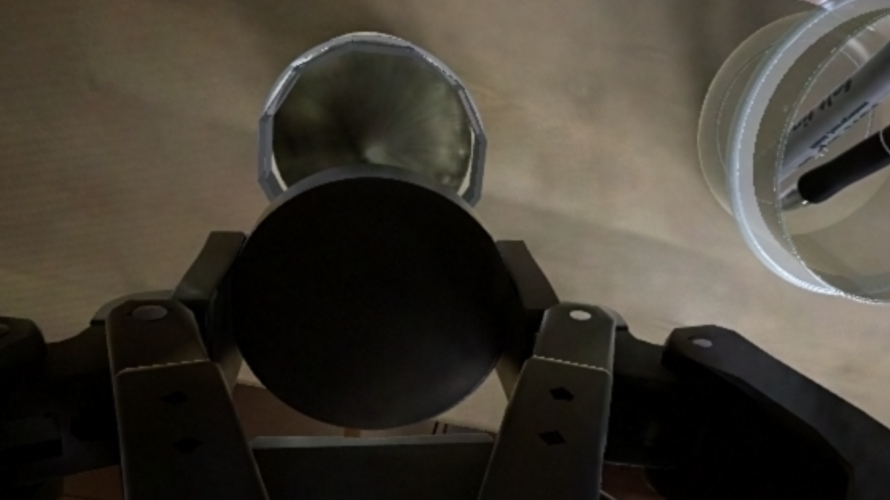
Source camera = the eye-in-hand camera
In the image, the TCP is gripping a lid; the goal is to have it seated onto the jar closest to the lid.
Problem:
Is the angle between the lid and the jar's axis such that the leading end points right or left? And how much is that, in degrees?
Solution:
left, 0.8°
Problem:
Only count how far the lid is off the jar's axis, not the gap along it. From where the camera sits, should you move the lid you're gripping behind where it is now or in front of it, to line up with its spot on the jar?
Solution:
In front
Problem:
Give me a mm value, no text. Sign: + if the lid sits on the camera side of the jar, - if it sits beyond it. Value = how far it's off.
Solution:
-24.2
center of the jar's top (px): [373, 160]
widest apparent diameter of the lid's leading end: 263 px
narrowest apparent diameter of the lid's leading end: 236 px
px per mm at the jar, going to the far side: 4.9
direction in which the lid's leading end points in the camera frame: [-0.15, -0.32, 0.93]
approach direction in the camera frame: [-0.14, -0.31, 0.94]
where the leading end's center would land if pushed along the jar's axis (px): [374, 274]
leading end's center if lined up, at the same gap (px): [373, 169]
